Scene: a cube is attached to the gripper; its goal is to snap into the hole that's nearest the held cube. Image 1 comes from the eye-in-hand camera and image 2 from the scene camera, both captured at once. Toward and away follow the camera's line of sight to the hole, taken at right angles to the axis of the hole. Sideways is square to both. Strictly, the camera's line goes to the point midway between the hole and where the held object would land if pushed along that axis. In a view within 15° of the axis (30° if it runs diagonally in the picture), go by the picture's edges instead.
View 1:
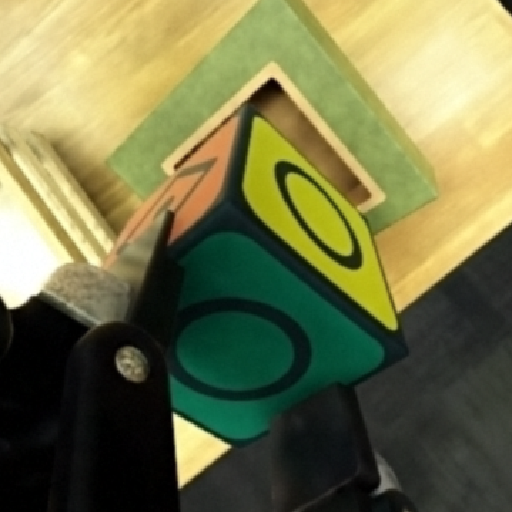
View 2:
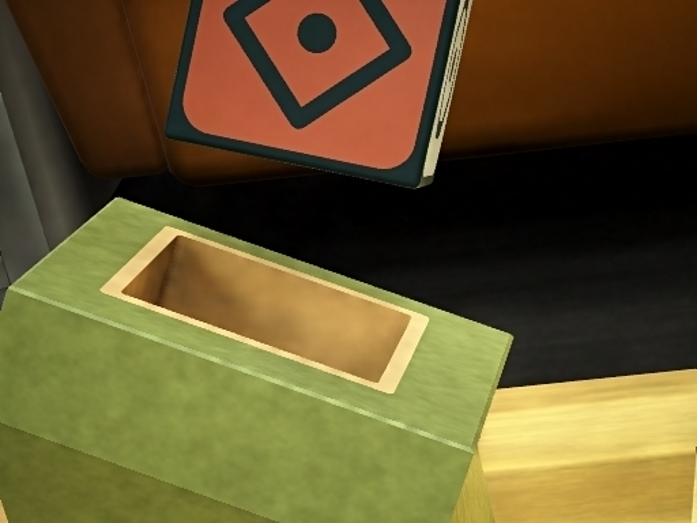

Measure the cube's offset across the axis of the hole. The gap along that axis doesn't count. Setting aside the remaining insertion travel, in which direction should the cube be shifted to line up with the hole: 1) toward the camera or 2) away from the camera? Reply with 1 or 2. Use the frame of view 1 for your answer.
2
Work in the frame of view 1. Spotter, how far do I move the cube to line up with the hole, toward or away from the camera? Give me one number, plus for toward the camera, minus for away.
-2.9 mm
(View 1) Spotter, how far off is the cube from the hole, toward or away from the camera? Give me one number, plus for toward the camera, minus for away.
+2.9 mm
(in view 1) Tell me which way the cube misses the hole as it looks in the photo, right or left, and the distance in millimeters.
Right, 1.0 millimeters
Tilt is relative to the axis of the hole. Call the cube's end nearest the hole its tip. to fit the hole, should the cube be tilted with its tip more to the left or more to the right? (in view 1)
right
